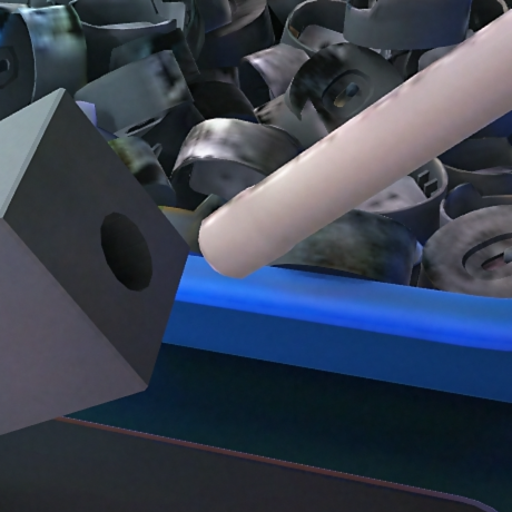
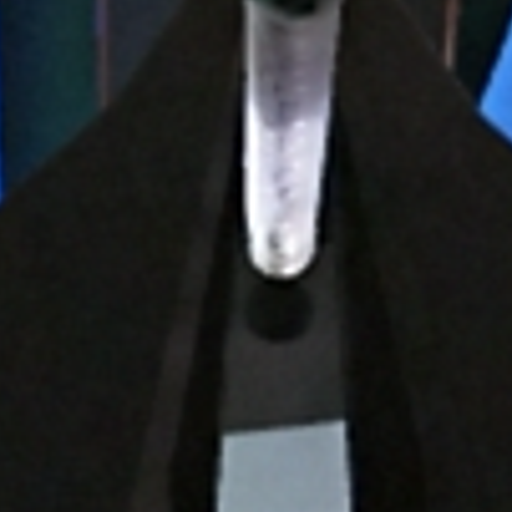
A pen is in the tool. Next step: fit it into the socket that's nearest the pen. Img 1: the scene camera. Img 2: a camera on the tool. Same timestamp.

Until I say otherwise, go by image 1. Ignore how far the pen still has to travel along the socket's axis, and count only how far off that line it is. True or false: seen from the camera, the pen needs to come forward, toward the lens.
True

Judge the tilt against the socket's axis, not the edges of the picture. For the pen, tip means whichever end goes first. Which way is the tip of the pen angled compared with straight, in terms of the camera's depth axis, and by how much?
Away from the camera, 4°

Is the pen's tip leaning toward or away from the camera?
It's leaning away from the camera.

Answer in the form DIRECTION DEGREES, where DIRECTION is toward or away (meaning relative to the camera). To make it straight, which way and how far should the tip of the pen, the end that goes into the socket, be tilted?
toward 4

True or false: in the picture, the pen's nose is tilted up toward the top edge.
False

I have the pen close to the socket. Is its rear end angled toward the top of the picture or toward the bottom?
Top

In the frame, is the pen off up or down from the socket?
down

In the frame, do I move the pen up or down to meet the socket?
up
